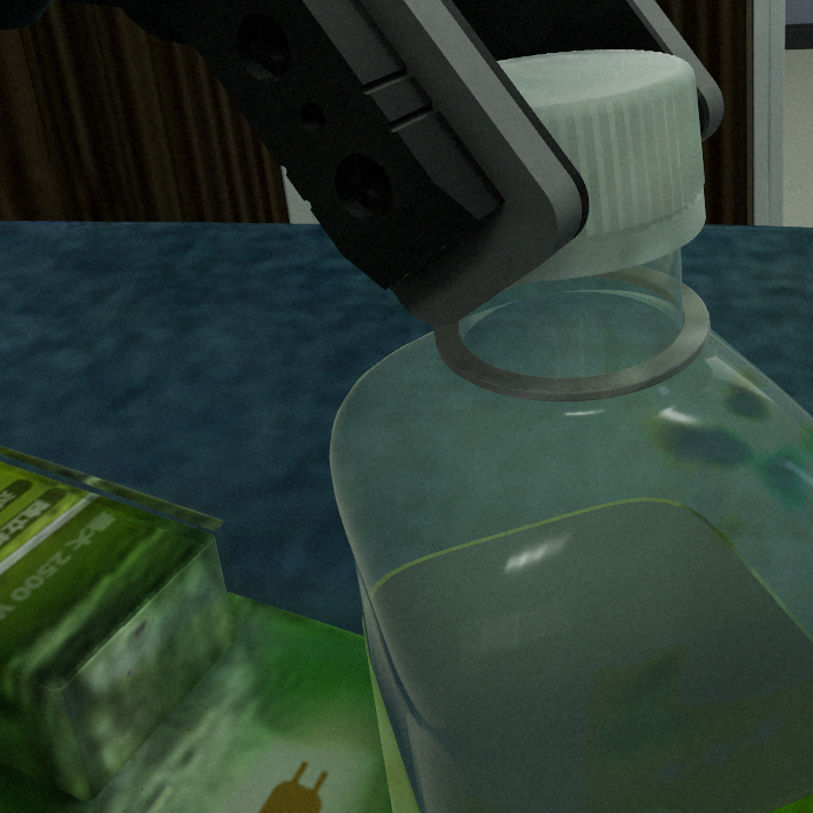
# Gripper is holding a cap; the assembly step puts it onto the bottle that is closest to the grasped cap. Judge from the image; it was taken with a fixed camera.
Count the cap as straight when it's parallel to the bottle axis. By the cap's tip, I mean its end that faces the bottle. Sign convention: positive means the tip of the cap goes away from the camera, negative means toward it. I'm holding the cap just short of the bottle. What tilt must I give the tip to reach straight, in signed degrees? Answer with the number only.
5
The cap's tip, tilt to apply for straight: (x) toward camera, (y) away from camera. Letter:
y
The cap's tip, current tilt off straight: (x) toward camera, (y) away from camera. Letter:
x
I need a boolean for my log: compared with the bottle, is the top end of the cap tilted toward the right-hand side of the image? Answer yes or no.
no
